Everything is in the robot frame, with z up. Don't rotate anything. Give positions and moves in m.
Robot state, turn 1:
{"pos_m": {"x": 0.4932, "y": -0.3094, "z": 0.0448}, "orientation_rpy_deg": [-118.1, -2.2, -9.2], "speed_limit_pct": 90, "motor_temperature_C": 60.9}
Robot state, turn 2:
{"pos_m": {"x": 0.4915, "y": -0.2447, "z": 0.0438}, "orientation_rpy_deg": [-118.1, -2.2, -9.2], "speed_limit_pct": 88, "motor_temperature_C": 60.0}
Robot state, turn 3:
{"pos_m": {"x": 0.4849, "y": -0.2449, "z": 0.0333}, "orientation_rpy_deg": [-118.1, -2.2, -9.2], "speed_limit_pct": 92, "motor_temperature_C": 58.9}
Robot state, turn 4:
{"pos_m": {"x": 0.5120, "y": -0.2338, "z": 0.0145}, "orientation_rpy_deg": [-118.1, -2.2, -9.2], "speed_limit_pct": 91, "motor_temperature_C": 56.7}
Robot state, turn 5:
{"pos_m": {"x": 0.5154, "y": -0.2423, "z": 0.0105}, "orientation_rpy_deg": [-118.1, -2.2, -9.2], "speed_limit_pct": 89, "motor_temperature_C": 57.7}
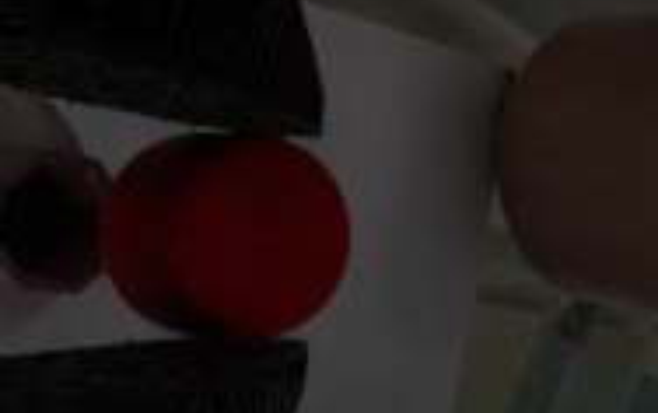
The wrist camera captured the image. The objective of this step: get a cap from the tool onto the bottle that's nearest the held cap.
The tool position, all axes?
{"x": 0.5154, "y": -0.2423, "z": 0.0105}
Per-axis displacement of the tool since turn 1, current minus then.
{"x": 0.0222, "y": 0.0671, "z": -0.0343}
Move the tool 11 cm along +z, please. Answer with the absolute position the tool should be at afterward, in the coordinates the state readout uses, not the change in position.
{"x": 0.5154, "y": -0.2423, "z": 0.1205}
